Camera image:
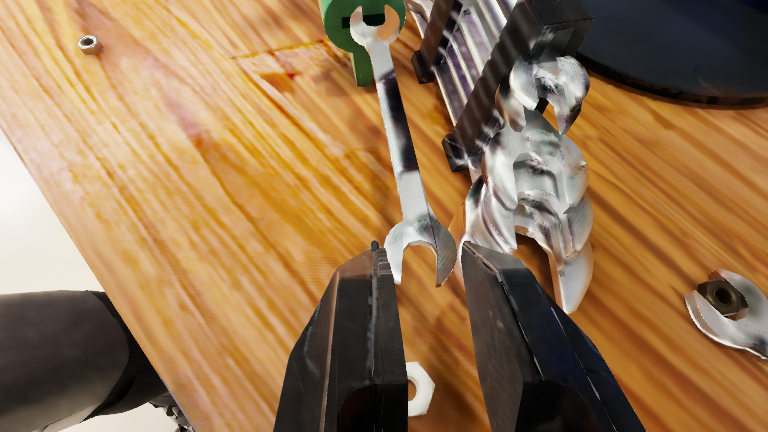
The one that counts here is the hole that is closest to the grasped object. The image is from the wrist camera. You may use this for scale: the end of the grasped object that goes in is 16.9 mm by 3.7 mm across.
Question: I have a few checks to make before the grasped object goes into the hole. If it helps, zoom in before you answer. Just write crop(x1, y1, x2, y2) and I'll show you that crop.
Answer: crop(300, 0, 490, 190)
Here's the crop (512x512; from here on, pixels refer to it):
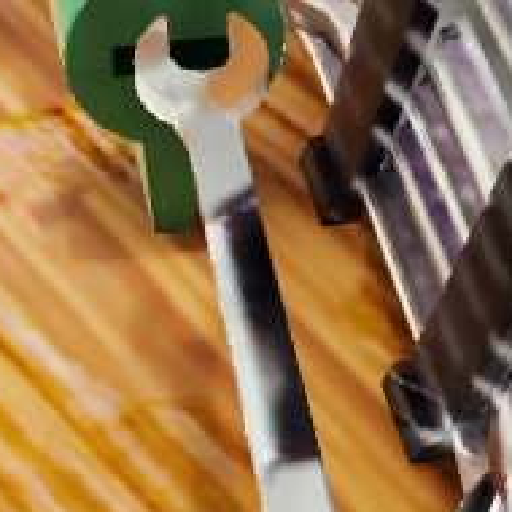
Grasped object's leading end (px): (194, 25)
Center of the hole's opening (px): (176, 56)
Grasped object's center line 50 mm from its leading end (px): (258, 339)
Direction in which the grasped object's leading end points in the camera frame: [-0.16, -0.90, 0.40]
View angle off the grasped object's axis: 40.2°
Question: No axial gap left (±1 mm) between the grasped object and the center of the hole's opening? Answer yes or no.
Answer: No
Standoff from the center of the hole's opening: 8 mm
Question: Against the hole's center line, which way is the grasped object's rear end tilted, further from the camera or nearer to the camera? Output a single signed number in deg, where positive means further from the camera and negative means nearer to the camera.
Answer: 0.8
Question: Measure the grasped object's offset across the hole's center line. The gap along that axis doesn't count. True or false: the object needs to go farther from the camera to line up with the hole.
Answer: True
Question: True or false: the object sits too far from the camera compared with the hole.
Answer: False
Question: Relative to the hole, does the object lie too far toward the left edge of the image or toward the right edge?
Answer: It lies too far toward the right edge.
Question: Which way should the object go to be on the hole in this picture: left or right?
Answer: left
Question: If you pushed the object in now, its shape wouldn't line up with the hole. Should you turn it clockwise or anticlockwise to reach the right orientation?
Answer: Turn it clockwise.
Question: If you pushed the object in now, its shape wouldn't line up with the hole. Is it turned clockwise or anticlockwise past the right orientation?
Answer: It's turned anticlockwise past it.
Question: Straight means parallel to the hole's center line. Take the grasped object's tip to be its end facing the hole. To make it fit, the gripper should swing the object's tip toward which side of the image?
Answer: Left
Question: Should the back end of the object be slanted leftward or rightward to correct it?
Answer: It should be slanted rightward.
